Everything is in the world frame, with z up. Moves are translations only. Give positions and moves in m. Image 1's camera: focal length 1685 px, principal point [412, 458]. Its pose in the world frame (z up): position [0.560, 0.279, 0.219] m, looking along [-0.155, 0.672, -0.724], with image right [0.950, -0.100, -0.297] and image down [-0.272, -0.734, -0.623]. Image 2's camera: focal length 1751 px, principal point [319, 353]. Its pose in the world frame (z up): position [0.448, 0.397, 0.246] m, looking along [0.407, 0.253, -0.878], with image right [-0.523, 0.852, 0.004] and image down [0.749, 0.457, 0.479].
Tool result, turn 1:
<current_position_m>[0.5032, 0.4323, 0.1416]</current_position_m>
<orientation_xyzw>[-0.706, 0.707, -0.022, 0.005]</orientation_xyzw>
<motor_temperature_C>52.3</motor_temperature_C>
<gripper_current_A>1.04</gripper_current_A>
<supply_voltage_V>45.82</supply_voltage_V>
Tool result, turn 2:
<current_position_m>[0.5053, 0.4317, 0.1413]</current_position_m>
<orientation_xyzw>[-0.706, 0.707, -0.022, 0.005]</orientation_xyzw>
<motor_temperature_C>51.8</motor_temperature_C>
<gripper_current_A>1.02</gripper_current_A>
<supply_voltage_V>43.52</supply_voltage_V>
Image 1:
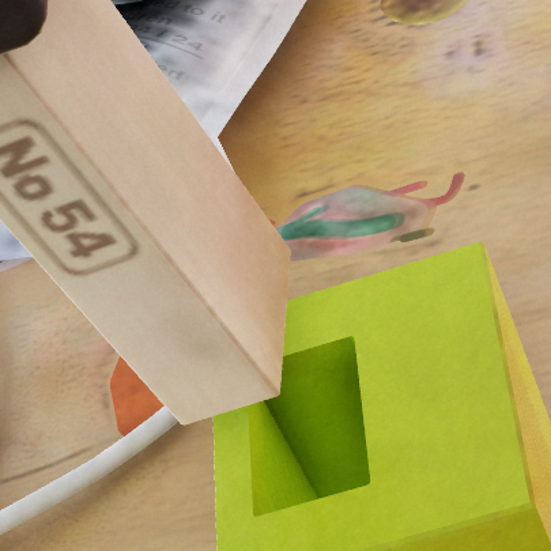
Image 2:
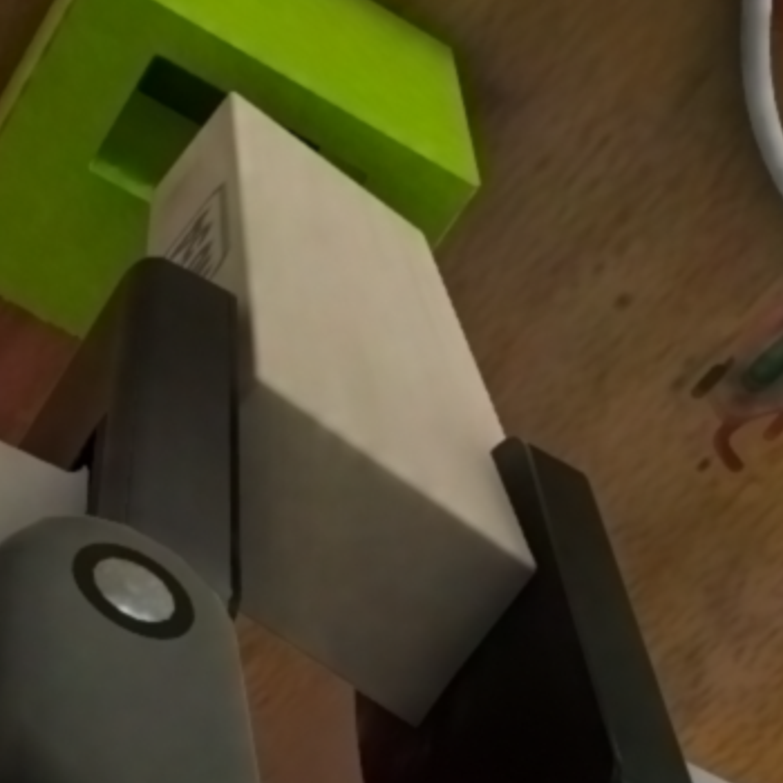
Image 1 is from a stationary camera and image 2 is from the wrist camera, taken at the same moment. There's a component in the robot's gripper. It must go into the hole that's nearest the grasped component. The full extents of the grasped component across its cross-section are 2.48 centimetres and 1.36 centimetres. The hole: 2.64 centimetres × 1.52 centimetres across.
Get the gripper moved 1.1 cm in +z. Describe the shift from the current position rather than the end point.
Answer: [0.0000, 0.0000, 0.0110]

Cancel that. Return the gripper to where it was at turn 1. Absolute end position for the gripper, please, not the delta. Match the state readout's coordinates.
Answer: [0.5032, 0.4323, 0.1416]

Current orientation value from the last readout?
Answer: [-0.706, 0.707, -0.022, 0.005]
